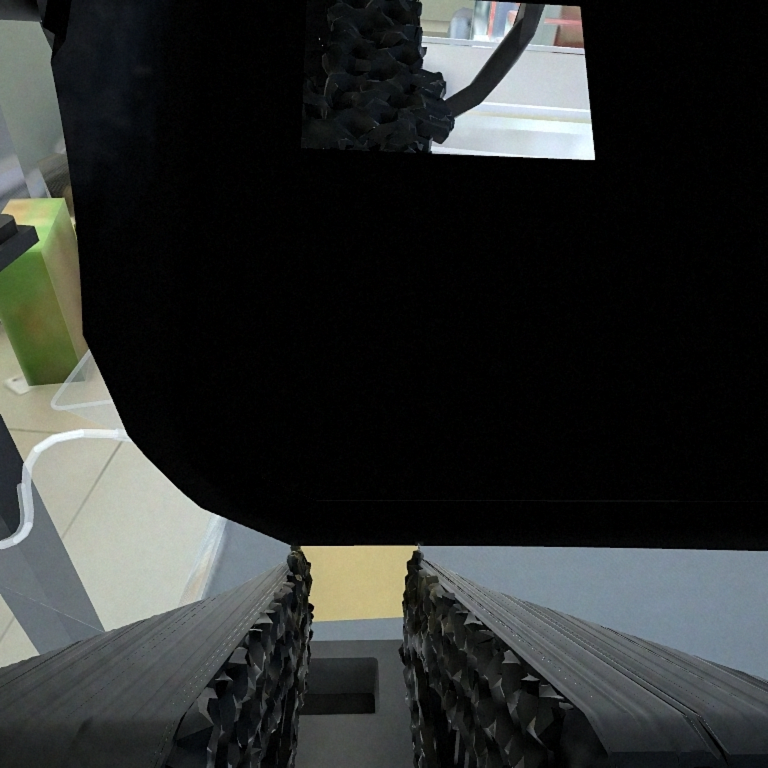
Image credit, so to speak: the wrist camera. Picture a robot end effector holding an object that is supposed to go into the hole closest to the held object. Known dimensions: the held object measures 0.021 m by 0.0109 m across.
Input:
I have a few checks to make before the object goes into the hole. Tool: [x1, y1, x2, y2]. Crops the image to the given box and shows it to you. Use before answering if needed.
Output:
[190, 468, 490, 768]
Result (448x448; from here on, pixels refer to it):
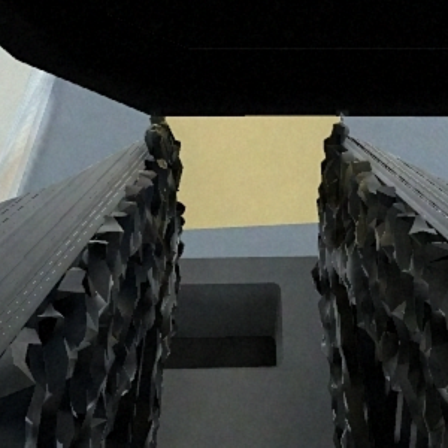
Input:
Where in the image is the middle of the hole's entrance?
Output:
(209,324)
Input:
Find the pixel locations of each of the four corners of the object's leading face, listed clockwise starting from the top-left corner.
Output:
(169,164), (319,158), (329,225), (167,233)
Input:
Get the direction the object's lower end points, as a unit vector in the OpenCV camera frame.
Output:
[-0.05, 0.86, 0.51]
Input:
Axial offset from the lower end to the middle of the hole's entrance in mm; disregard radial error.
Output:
35 mm
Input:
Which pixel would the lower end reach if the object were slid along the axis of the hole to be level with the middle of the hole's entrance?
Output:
(242,315)
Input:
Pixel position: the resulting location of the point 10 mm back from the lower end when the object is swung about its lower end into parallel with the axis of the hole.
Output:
(248,150)
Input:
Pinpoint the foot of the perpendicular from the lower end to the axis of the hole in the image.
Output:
(208,203)
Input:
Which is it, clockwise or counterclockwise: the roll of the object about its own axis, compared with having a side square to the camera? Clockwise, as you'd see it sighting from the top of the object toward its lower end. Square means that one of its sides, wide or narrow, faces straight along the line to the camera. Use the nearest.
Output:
counterclockwise
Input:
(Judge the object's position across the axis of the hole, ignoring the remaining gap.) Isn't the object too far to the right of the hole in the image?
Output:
Yes
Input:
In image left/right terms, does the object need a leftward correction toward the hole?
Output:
Yes
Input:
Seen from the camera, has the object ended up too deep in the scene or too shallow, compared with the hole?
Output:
Too deep
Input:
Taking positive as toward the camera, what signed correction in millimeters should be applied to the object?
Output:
+1 mm
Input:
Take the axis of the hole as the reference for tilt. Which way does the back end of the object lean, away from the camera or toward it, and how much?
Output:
Away from the camera, 7 degrees.
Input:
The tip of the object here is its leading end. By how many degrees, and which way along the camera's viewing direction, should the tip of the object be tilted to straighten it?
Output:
7° away from the camera
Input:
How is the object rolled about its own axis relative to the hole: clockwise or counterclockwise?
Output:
counterclockwise
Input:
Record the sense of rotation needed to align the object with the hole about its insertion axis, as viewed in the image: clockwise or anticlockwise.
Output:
clockwise
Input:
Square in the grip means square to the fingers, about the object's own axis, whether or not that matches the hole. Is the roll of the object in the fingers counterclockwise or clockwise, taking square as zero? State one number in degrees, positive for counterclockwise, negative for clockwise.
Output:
3
